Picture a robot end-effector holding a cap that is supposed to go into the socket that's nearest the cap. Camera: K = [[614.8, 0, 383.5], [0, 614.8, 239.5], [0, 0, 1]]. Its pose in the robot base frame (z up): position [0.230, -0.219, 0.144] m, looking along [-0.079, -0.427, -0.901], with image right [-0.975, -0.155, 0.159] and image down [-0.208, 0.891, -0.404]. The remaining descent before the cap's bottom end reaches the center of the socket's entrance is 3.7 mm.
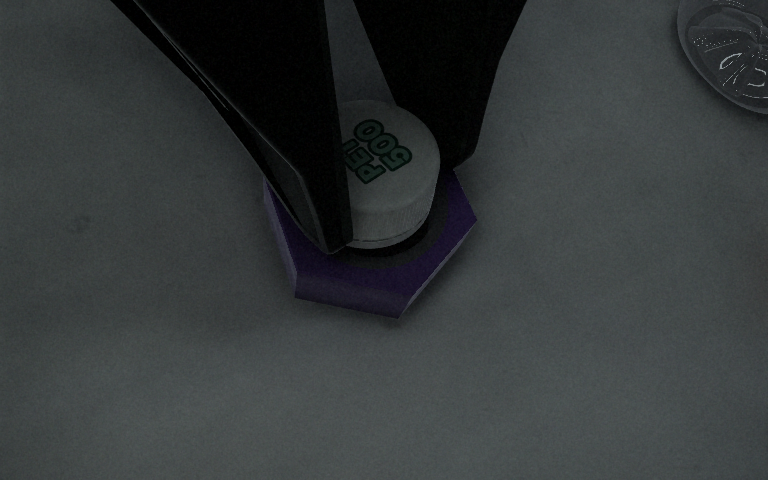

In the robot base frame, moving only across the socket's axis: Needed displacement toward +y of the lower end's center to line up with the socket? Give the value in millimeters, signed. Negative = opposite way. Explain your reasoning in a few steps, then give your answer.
Move to the right ≈ 1.6 mm, along [-1.00, 0.08, 0.00]
Move further from the camera ≈ 1.4 mm, along [-0.08, -1.00, 0.00]
y: 1.6 × 0.08 + 1.4 × -1.0 = -1.3 mm
=> -1.3

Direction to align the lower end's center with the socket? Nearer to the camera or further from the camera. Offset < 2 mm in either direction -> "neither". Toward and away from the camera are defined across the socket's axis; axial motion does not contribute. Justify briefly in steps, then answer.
Lower end at (366, 191), socket at (372, 195)
Gap along the axis ≈ 3.7 mm
Pushed straight in, it lands at (363, 199)
Its miss has a component of 5.4 px nearer to the camera
Scale that way ≈ 3.76 px/mm
Offset = 5.4 / 3.76 = 1.4 mm
=> neither

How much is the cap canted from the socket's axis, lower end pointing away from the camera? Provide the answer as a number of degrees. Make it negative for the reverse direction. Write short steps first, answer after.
If it were straight, the cap would be seen about 29° from end-on
It's seen about 35° from end-on
Its tail end leans 35 - 29 = 6° further from the camera, so its lower end points nearer to the camera
=> -6

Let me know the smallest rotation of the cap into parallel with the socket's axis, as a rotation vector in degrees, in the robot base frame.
[-6, -5, 0]

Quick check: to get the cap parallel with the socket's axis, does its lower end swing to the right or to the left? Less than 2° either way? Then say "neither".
Left

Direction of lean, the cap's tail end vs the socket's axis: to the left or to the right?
Left

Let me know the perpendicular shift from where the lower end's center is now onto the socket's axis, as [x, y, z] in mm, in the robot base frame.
[-1.7, -1.3, 0.0]
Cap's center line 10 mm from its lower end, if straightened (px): (372, 169)
